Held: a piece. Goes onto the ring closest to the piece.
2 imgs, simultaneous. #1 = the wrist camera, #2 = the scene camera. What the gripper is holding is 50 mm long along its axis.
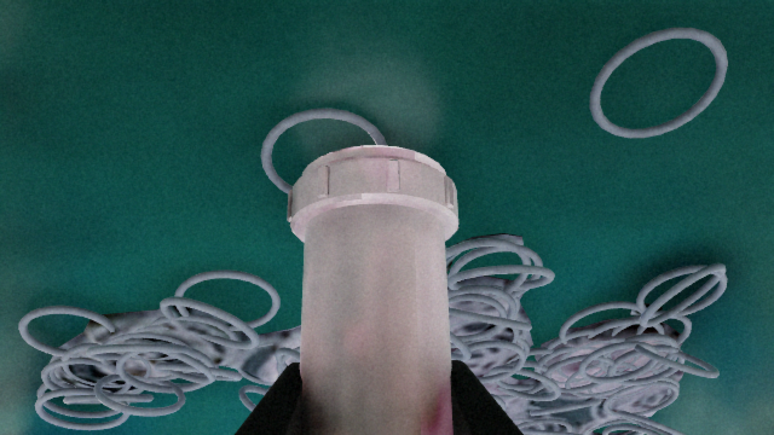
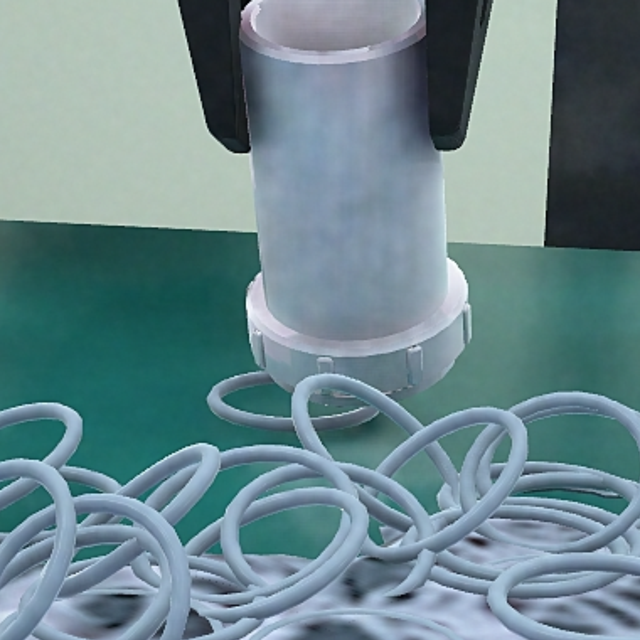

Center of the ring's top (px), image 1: x=325, y=161
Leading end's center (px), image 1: x=374, y=178
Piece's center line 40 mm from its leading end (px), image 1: x=376, y=402
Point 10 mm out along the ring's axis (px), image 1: x=326, y=200
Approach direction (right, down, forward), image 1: [-0.08, -0.75, 0.65]
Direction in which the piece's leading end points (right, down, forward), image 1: [-0.01, -0.92, 0.38]
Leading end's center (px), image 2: x=361, y=354
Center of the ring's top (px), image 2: x=295, y=393
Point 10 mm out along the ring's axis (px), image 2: x=296, y=323
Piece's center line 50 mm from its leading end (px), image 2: x=335, y=16
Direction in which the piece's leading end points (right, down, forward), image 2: [0.04, 0.81, 0.59]
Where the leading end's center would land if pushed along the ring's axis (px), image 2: x=360, y=395
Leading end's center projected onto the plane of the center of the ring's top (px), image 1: x=372, y=156
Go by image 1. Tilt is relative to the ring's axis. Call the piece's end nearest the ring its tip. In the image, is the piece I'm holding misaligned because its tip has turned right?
Yes
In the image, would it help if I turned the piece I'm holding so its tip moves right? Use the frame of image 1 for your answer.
No
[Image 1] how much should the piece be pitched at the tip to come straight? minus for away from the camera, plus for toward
-18.5°
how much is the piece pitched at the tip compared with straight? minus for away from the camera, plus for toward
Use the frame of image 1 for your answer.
+18.5°
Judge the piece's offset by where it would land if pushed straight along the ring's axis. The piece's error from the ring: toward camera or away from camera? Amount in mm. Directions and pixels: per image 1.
Toward camera, 1 mm.
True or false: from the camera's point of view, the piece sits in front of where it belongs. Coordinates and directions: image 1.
True
